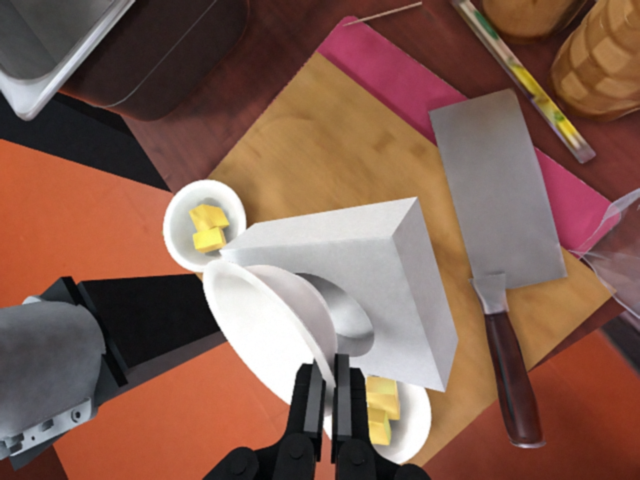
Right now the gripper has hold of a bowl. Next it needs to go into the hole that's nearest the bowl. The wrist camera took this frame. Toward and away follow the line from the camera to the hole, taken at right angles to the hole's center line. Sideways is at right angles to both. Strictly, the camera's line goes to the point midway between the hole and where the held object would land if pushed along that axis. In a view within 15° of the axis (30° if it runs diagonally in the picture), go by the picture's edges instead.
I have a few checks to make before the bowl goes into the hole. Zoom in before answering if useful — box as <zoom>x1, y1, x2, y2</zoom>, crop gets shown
<zoom>170, 130, 430, 390</zoom>
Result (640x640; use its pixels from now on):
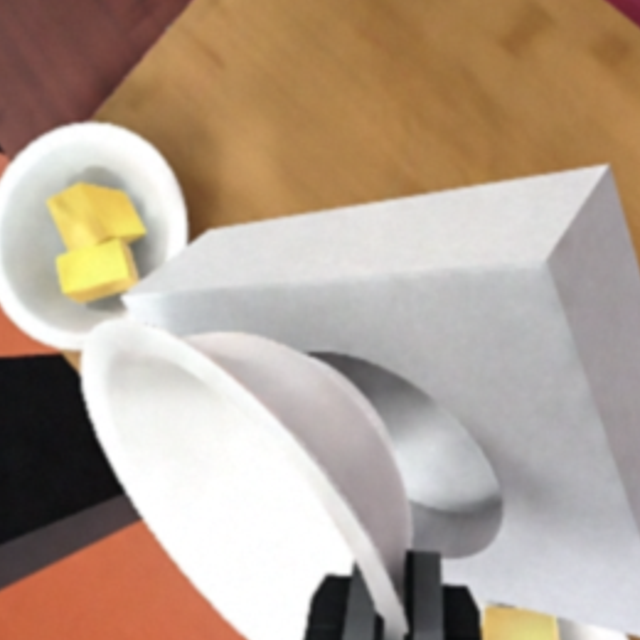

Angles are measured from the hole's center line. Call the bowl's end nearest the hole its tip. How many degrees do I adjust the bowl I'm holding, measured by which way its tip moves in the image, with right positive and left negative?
-8°

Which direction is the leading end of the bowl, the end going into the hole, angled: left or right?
right

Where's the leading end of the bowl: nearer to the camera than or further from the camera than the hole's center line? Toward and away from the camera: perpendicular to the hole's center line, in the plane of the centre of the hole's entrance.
nearer

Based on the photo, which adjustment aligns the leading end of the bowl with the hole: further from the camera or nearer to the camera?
further

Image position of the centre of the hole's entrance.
x=375, y=461

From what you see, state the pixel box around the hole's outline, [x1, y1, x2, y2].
[266, 351, 502, 558]

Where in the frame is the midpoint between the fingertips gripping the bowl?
x=395, y=610

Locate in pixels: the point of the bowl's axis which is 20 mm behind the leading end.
x=269, y=480

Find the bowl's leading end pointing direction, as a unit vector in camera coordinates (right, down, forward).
[0.63, -0.46, 0.62]

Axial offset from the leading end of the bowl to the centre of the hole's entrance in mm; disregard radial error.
12.3 mm

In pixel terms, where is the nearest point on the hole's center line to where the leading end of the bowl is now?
x=350, y=495

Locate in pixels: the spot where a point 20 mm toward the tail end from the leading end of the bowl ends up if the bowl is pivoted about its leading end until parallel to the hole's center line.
x=279, y=488

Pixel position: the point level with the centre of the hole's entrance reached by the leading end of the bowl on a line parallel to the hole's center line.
x=356, y=392
